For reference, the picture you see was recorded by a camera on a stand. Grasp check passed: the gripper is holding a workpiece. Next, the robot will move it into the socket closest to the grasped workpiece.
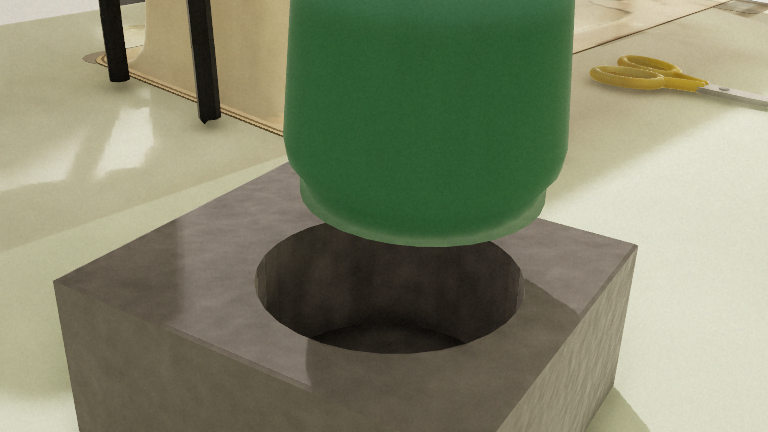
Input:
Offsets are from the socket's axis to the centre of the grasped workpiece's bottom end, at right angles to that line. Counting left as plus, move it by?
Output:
5.9 mm

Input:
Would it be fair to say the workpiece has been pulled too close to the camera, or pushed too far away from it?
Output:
pushed

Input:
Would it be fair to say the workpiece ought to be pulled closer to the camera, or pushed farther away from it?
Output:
pulled

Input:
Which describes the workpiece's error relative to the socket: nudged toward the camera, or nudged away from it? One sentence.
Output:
It's nudged away from the camera.
